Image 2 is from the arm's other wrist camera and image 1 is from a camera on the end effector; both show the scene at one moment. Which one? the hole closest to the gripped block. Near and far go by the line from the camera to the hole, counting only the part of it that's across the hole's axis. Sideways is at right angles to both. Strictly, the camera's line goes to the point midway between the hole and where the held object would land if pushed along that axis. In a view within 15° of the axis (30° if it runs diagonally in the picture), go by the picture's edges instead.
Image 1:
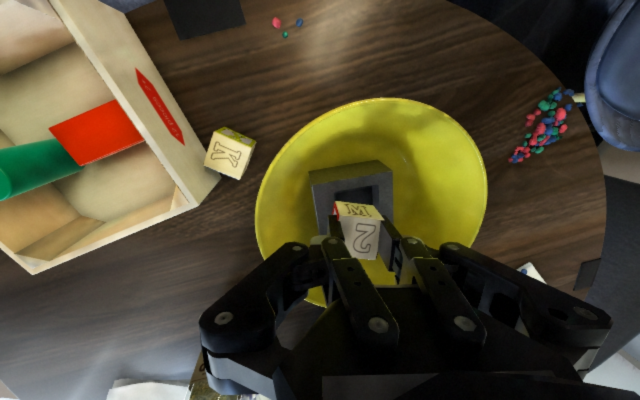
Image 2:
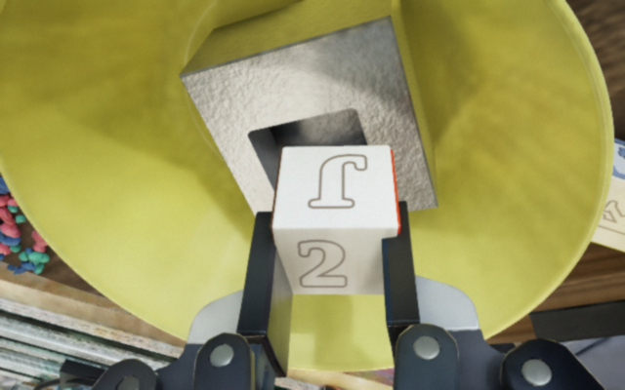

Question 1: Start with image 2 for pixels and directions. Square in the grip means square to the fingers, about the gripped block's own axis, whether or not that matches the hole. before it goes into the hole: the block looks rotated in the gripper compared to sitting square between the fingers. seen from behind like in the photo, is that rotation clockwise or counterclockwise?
clockwise

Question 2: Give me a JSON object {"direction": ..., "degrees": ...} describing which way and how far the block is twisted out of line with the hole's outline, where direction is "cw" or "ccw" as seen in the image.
{"direction": "cw", "degrees": 16}

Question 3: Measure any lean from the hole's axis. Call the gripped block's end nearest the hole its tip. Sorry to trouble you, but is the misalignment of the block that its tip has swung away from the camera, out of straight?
No

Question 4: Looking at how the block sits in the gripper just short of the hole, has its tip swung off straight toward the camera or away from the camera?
Its tip has swung 5° toward the camera.

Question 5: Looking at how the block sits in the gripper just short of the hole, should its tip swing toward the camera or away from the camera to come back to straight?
Its tip should swing 5° away from the camera.

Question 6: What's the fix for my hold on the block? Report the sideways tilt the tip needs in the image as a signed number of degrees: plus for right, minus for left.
6°

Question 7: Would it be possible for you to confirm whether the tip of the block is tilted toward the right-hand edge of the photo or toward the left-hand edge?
It is tilted toward the left-hand edge.

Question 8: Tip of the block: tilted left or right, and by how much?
Left by 6°

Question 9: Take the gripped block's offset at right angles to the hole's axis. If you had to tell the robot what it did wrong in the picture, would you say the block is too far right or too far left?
I'd say it's too far right.

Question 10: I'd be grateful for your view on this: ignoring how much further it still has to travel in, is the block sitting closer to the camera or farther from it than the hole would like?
closer
